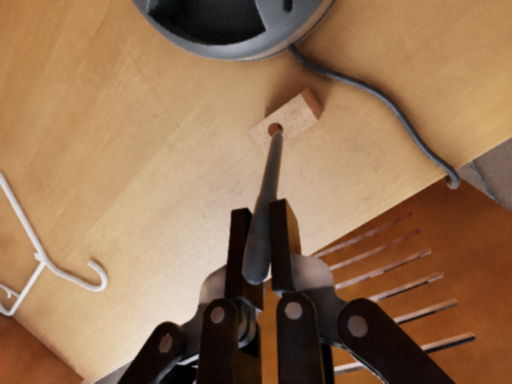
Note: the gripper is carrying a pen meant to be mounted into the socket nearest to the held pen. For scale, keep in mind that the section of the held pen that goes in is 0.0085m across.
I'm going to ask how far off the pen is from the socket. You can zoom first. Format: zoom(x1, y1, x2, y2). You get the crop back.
zoom(230, 100, 330, 200)
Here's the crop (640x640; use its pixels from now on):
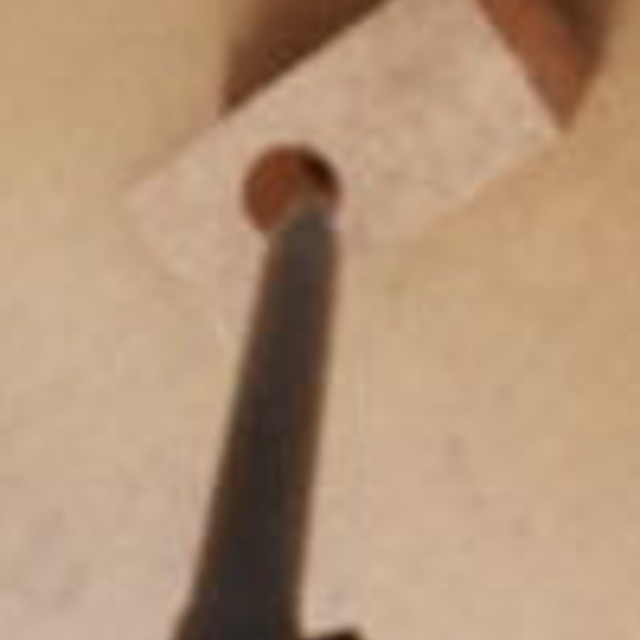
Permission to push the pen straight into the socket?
No. Tilt the pen's back end 9° to the left and 7° toward the top of the picture, pivoting on its leading end. Shift the pen 5 mm to the left and 1 mm toward the bottom of the picture. Then push it straight in.
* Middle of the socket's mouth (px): (290, 194)
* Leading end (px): (312, 202)
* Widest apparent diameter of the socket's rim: 102 px
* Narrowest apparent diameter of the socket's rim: 97 px
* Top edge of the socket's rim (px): (291, 143)
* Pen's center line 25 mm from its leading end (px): (297, 286)
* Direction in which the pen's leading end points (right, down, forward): [0.13, -0.53, 0.84]
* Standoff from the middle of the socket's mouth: 9 mm
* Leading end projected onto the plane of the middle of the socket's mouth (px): (327, 186)
